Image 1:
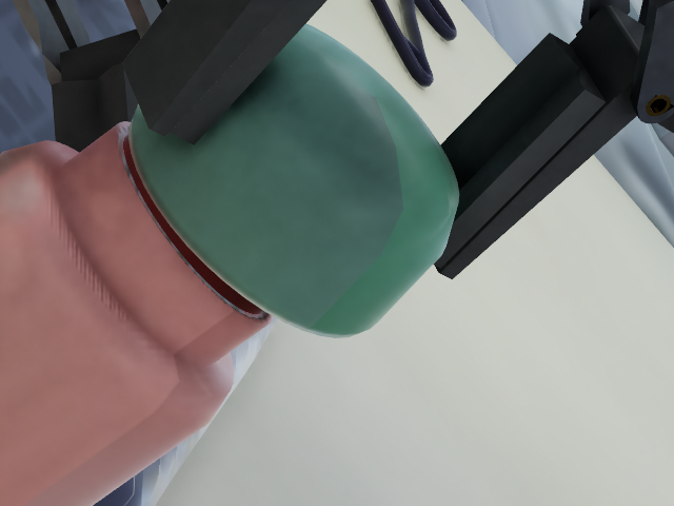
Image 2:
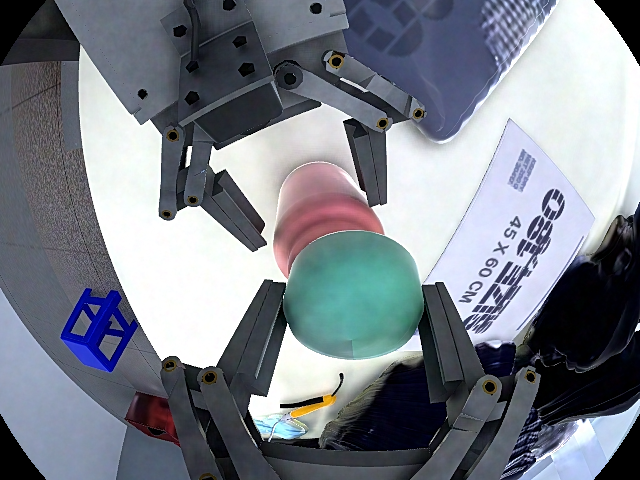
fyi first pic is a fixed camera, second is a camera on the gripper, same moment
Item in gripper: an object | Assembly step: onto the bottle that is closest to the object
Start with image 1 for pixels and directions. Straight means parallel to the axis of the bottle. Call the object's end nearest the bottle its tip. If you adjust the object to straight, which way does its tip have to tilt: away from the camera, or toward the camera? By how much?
Toward the camera, 10 degrees
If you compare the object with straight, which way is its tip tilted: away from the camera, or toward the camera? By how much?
Away from the camera, 10 degrees
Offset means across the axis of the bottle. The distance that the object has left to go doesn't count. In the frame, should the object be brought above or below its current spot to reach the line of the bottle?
Above
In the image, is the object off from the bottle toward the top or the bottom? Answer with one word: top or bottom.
bottom
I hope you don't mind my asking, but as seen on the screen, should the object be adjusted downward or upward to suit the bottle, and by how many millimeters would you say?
Upward, 6.8 mm
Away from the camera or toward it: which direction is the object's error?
Away from the camera.
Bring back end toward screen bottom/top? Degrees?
Toward screen bottom, 8°
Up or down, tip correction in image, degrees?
Up 8°
